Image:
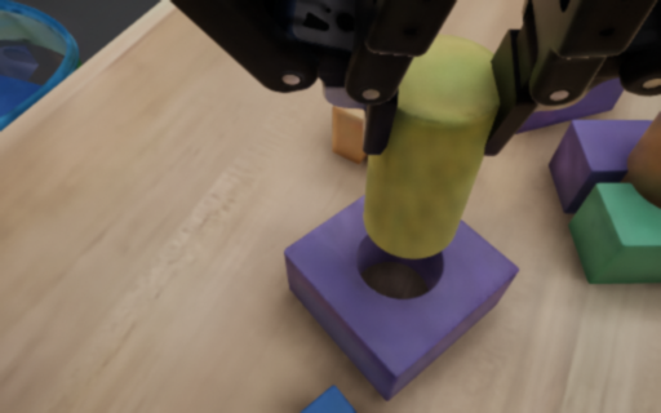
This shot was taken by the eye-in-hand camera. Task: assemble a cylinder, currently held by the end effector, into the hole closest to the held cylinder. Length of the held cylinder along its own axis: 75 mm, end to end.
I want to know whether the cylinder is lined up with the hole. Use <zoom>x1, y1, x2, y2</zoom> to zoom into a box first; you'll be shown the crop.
<zoom>210, 0, 610, 400</zoom>
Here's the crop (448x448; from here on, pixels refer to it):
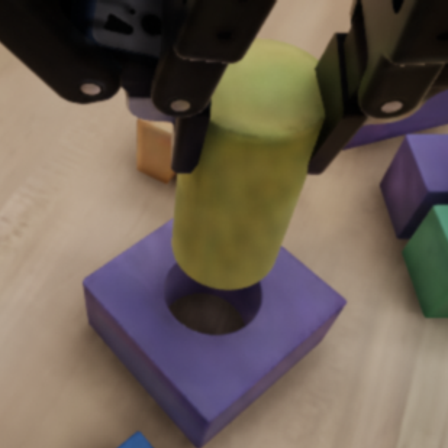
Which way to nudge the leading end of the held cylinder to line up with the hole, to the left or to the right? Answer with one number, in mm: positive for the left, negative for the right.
0.4
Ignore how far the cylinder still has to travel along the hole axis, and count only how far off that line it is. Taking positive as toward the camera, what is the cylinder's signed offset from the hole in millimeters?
-4.0 mm
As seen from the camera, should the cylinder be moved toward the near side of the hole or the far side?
near
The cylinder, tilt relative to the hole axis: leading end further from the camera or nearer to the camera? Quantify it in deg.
1 deg further
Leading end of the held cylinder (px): (223, 244)
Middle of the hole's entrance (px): (212, 290)
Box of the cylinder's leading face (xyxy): [171, 203, 276, 290]
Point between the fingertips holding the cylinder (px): (245, 143)
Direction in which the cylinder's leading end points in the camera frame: [0.01, 0.57, 0.82]
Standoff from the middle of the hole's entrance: 27.0 mm
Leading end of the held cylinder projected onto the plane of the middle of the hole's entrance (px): (215, 282)
